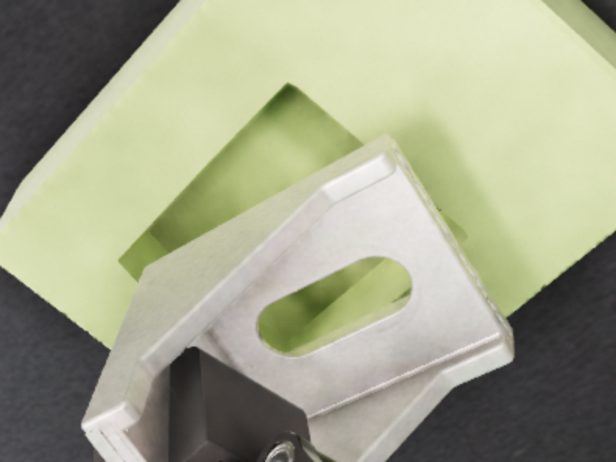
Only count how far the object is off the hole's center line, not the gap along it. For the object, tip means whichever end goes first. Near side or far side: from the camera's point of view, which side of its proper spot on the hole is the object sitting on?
Near side
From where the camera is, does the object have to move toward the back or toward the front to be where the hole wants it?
back
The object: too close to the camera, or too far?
Too close
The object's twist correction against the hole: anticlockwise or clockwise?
The twist correction is anticlockwise.
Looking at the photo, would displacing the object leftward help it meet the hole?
Yes
